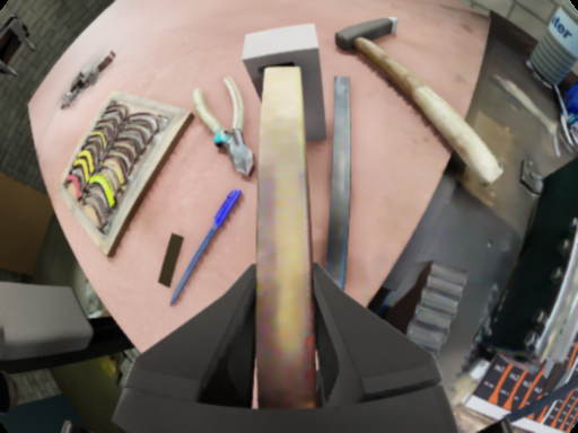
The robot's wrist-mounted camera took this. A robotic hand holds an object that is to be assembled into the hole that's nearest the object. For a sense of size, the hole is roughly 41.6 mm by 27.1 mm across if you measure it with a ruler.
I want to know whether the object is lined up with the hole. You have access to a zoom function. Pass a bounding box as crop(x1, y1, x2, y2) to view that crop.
crop(170, 0, 470, 300)
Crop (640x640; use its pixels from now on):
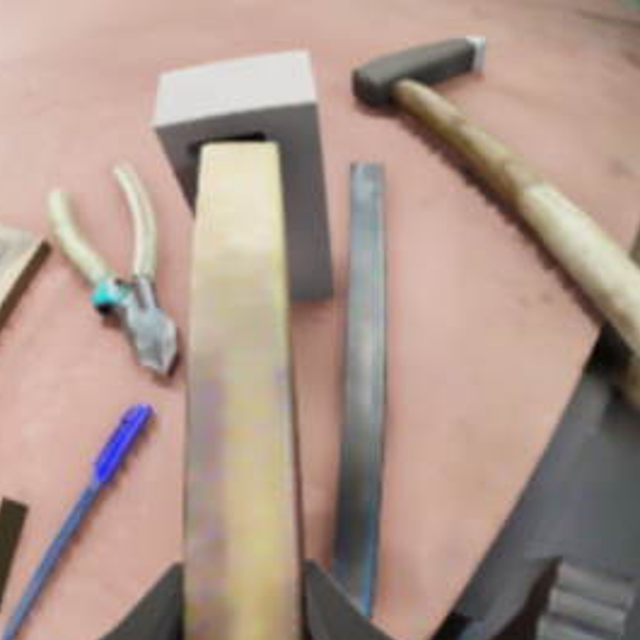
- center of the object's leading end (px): (241, 184)
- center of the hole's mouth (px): (236, 177)
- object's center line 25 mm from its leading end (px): (241, 232)
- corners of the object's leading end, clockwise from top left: (201, 142), (278, 140), (275, 222), (209, 224)
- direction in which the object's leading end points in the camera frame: [-0.02, -0.94, 0.34]
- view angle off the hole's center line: 45.2 deg
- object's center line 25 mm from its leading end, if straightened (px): (242, 238)
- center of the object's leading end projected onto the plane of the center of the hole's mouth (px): (240, 170)
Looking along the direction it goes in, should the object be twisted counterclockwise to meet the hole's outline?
Yes.
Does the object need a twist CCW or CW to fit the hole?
It needs a 9.9° twist CCW.
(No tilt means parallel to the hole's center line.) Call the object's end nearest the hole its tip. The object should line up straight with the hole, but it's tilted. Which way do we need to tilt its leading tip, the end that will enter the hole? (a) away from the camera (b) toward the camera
b
